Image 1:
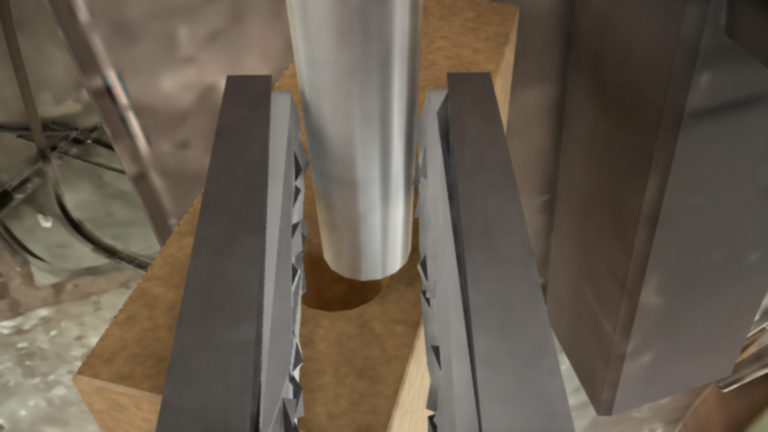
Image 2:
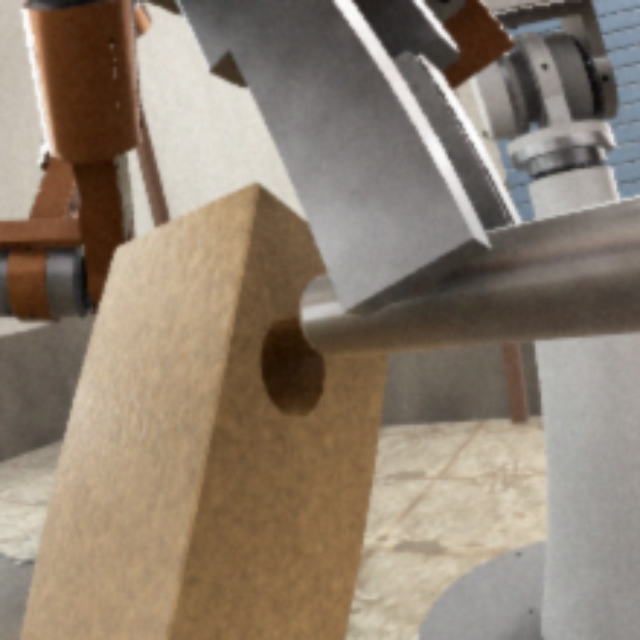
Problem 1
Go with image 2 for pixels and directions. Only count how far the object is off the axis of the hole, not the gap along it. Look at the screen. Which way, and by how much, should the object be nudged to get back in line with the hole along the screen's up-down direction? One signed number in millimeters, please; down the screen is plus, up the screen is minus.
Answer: +6.1 mm
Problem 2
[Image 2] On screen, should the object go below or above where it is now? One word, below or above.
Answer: below
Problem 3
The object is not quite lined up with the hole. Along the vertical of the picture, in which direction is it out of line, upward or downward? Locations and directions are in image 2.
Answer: Upward
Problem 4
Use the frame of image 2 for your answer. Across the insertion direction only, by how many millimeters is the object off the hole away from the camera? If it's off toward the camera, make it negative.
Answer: -3.6 mm
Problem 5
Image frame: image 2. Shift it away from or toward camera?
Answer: Away
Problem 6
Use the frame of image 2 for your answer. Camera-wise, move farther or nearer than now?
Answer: Farther
